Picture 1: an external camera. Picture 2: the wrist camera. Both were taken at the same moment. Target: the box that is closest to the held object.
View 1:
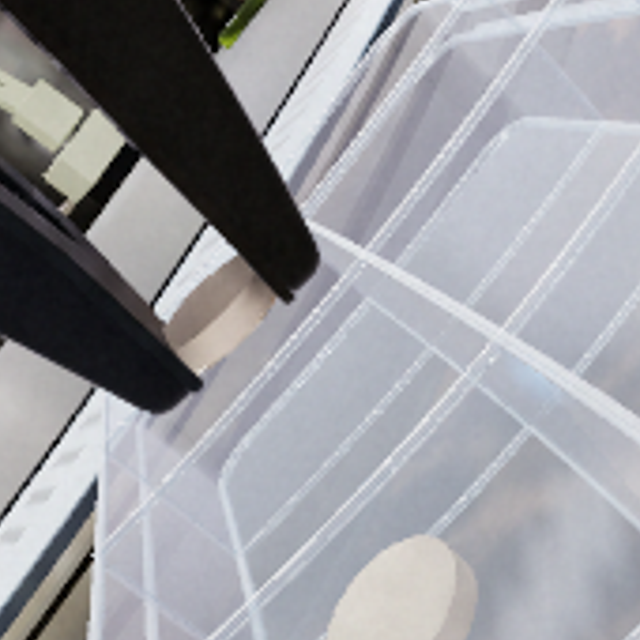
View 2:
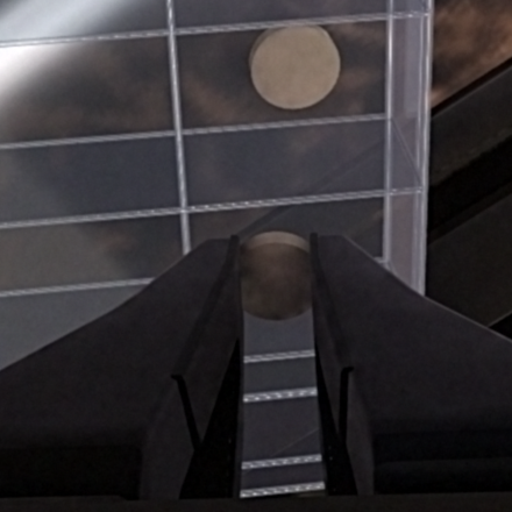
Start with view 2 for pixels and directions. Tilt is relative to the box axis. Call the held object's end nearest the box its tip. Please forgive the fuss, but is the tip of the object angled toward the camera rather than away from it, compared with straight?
No

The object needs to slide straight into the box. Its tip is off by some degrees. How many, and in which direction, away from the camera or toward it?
2 degrees, away from the camera.

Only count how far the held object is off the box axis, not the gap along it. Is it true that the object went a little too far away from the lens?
No

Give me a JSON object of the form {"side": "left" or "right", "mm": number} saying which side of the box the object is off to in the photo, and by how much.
{"side": "left", "mm": 4}

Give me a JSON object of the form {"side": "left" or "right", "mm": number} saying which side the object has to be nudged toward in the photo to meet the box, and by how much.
{"side": "right", "mm": 4}

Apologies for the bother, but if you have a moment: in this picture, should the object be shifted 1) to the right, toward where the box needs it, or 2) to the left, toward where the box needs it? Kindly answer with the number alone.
1

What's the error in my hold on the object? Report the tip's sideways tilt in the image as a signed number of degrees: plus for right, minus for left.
6°
